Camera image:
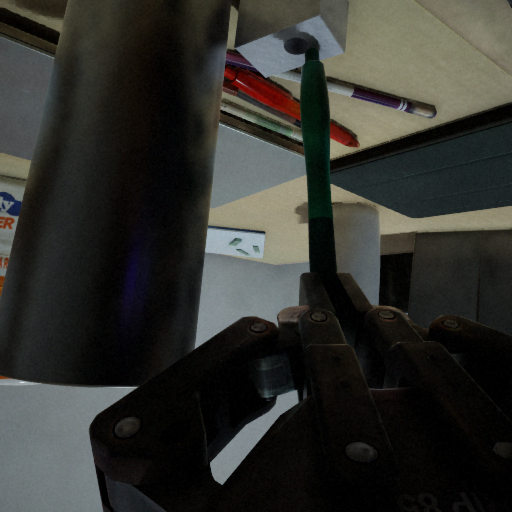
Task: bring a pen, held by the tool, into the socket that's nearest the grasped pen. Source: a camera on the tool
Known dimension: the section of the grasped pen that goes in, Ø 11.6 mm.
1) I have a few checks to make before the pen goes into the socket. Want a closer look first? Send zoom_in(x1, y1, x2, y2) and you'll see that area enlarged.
zoom_in(250, 20, 360, 130)
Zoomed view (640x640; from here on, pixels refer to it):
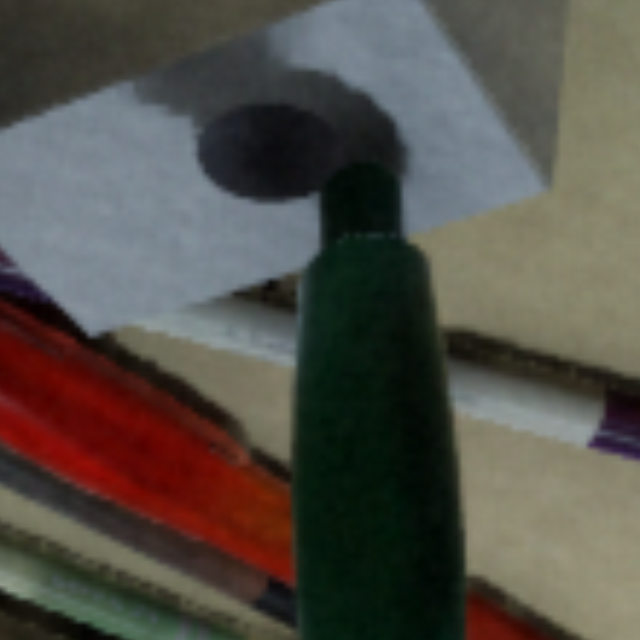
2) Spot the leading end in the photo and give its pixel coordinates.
[360, 183]
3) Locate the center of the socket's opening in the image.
[269, 154]
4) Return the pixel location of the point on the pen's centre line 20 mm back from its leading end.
[370, 388]
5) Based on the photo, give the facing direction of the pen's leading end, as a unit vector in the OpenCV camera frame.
[-0.01, -0.97, 0.24]
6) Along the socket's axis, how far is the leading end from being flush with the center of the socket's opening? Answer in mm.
1 mm
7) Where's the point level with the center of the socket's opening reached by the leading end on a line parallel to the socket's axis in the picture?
[361, 170]
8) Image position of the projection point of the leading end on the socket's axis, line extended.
[267, 167]
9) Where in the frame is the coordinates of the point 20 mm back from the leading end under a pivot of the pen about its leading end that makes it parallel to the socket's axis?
[339, 399]
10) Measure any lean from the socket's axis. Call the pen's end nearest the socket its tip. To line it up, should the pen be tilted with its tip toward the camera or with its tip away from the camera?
Tilt it 5° with its tip toward the camera.
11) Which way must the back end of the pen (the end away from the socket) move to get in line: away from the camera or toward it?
Away from the camera
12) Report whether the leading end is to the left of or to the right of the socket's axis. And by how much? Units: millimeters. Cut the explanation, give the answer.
right, 8 mm
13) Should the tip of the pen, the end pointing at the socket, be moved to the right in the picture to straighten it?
Yes
